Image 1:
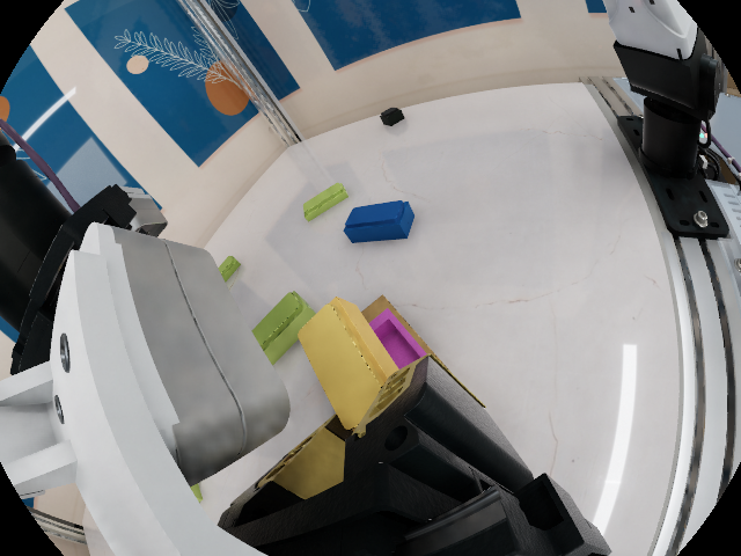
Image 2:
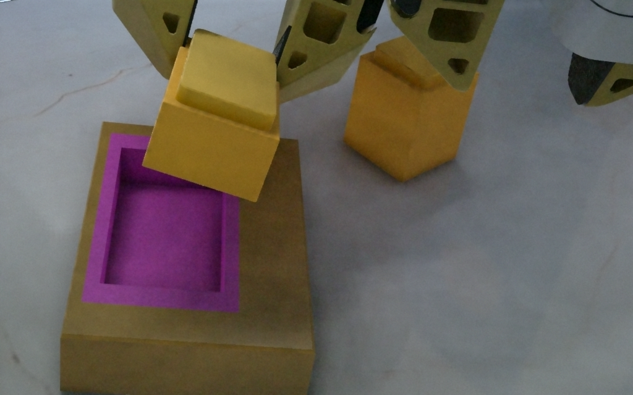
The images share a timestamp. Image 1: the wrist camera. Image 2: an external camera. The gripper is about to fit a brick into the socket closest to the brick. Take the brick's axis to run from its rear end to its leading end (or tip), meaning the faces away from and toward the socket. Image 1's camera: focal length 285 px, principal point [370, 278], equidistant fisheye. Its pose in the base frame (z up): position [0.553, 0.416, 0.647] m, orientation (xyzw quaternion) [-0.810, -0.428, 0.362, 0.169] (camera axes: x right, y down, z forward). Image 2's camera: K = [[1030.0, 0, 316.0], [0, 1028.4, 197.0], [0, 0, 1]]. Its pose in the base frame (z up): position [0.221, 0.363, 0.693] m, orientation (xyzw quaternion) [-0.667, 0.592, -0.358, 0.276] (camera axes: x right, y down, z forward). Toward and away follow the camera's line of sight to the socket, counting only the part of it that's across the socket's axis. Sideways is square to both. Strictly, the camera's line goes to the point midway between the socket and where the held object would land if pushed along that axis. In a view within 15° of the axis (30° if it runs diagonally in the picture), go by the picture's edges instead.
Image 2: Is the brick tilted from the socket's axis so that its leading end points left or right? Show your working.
Leading end at [207, 141]
20 mm back along its center line: [228, 80]
If it were straight, that would be at [213, 83]
The difference has a component of 15.3 px right
At about 3.54 px/mm, that's 15.3 / 3.54 = 4.3 mm
Its rear end leans asin(4.3 / 20) = 12° that way, so its leading end points left
So: left
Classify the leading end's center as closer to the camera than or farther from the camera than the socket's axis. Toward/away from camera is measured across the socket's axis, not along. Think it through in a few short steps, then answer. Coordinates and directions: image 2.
Image 2: leading end at [207, 141], socket at [168, 214]
Image 1: leading end at [363, 367], socket at [393, 369]
Let g be the gap along the axis, d the offset away from image 2's camera, and s the offset to the right in image 2
s ≈ 9.2 mm
In image 2 it looks 22.3 mm out along the axis: 0.78 g + 0.62 d - 0.01 s = 22.3
In image 1 it looks 12.7 mm out along the axis: 0.5 g - 0.84 d + 0.19 s = 12.7
Solving: g = 26.5 mm, d = 2.7 mm
So: farther
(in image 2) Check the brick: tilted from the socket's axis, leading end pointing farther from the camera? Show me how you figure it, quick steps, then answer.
If it were straight, the brick would be seen about 56° from end-on
It's seen about 69° from end-on
Its rear end leans 69 - 56 = 13° farther from the camera, so its leading end points closer to the camera
So: no
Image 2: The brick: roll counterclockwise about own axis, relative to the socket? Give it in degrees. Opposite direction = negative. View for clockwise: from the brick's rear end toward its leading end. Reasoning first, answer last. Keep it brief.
Across its leading end, its midline runs from [154, 124] to [258, 158]
Matched to the socket, that would run from [154, 125] to [258, 156]
So it's rolled about 5° clockwise
So: -5
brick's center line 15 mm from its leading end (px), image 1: [347, 365]
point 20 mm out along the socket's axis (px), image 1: [379, 357]
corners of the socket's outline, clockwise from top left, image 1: [349, 350], [388, 318], [449, 391], [399, 430]
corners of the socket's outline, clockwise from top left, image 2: [121, 147], [226, 156], [224, 292], [99, 283]
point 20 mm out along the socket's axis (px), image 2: [173, 161]
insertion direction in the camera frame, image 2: [-0.15, 0.79, 0.59]
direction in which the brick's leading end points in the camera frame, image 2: [-0.35, 0.86, 0.37]
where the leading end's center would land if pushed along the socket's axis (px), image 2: [199, 211]
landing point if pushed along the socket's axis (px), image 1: [383, 382]
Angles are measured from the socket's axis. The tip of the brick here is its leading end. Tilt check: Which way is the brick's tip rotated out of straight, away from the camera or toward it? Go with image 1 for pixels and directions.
The tip is rotated 8° away from the camera.
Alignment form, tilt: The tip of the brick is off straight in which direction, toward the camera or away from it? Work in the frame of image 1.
The tip is off straight by 8° away from the camera.
